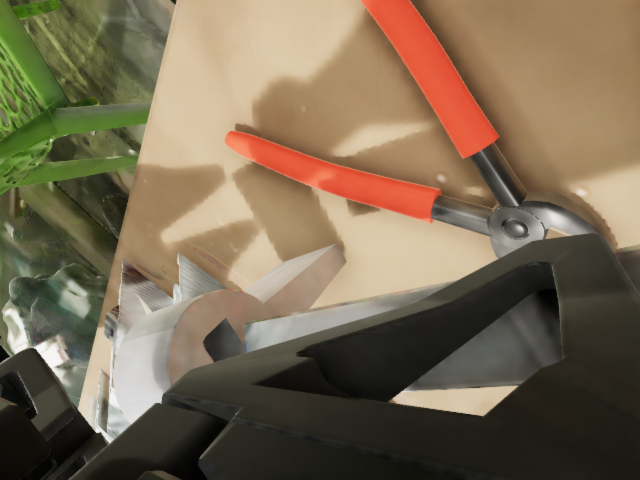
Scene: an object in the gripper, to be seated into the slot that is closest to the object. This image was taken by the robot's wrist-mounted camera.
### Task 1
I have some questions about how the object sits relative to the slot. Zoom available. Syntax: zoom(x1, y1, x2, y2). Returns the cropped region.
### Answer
zoom(170, 290, 320, 440)
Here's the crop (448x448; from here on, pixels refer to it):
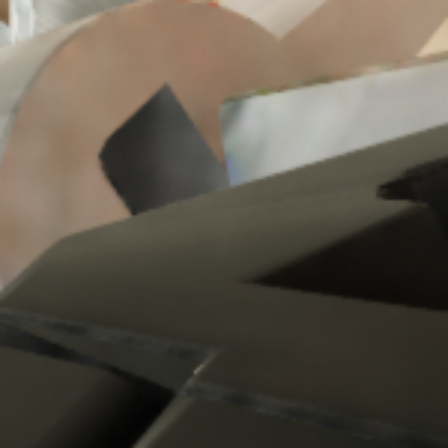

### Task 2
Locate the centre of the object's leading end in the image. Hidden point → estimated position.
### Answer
(266, 205)

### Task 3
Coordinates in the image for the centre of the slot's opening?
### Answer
(195, 215)

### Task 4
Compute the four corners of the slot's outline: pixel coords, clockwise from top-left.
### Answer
(89, 152), (166, 82), (292, 273), (225, 351)

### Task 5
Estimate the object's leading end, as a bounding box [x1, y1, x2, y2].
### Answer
[218, 85, 317, 330]

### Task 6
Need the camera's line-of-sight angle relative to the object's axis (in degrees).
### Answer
45°

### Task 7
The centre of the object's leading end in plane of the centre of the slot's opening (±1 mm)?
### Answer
No

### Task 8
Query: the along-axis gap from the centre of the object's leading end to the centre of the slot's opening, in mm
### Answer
12 mm

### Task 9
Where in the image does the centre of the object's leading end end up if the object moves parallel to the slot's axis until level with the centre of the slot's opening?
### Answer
(198, 216)

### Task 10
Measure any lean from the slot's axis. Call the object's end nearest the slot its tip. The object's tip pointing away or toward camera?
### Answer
toward

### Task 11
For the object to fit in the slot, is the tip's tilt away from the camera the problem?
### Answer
No

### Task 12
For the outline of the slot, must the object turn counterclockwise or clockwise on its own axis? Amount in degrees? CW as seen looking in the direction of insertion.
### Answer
Counterclockwise, 27°

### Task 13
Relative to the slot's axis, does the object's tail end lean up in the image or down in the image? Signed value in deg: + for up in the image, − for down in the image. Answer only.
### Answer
-1

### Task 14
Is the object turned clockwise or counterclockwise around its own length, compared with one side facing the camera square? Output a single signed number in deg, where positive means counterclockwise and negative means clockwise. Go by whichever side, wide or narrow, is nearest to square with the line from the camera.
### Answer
6
